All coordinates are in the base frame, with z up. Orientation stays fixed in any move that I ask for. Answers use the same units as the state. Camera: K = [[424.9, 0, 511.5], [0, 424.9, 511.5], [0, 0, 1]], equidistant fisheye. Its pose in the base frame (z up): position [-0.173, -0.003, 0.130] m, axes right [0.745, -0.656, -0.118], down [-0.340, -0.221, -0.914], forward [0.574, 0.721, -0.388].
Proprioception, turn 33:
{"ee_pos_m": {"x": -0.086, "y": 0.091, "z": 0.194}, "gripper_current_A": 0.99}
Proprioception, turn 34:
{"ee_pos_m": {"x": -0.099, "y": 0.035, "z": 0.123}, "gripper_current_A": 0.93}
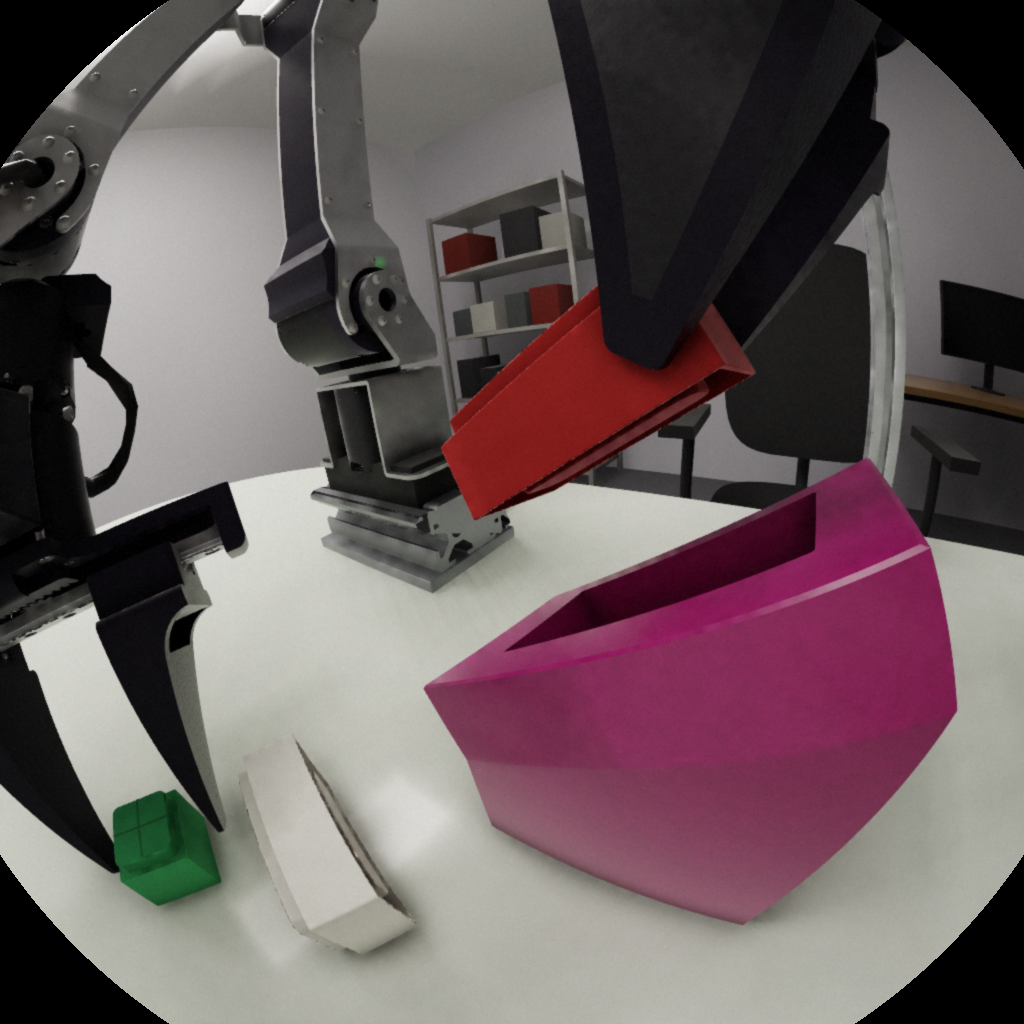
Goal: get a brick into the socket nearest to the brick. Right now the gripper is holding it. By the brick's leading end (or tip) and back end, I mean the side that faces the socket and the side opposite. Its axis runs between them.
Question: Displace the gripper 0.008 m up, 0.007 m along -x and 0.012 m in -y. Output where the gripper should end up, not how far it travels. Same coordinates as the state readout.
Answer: {"x": -0.106, "y": 0.023, "z": 0.131}
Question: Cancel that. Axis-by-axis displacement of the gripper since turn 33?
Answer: {"x": -0.013, "y": -0.056, "z": -0.071}
